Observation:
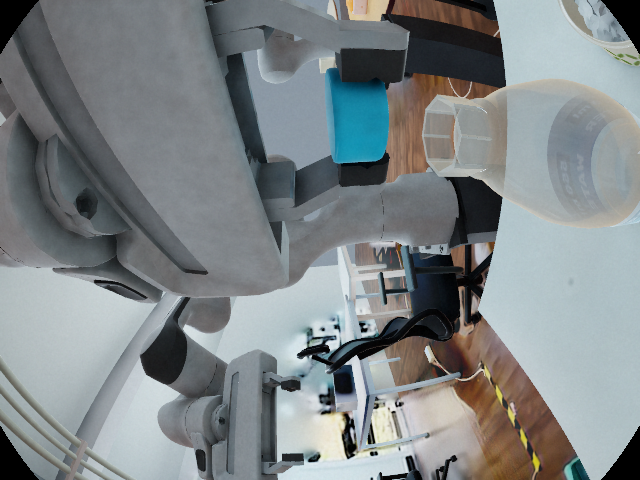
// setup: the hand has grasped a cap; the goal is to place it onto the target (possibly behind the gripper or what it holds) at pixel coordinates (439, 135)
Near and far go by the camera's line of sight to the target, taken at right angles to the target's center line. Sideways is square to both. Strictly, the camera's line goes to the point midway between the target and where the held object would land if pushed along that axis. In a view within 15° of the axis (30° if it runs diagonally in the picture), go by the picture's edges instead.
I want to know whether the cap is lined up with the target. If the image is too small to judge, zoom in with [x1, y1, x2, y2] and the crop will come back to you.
[290, 30, 490, 230]
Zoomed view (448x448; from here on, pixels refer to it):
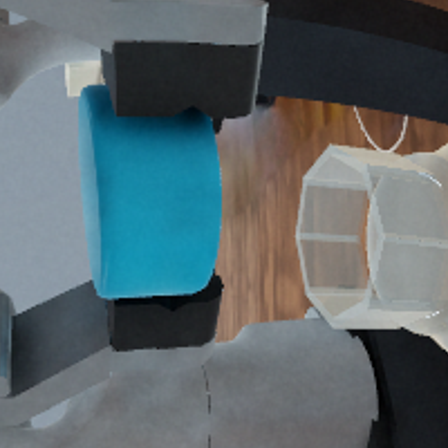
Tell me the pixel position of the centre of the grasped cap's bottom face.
[192, 188]
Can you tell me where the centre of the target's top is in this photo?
[333, 235]
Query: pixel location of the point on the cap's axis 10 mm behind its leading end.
[123, 190]
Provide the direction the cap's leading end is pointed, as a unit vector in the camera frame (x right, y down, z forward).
[1.00, -0.09, 0.00]
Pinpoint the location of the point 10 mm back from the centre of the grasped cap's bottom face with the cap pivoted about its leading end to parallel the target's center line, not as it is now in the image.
[123, 189]
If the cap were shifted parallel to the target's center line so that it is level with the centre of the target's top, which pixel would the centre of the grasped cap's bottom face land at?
[303, 192]
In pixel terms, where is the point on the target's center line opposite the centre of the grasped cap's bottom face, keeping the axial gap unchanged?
[213, 232]
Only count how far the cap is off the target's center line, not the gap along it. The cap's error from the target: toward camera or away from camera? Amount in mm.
Away from camera, 9.9 mm.
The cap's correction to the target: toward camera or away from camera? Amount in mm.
Toward camera, 9.9 mm.
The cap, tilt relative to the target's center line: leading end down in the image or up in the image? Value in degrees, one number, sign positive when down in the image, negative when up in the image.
-1.1
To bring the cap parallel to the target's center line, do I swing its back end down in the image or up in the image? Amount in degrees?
1.1 degrees up
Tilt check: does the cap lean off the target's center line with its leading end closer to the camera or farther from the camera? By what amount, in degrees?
0.3 degrees closer
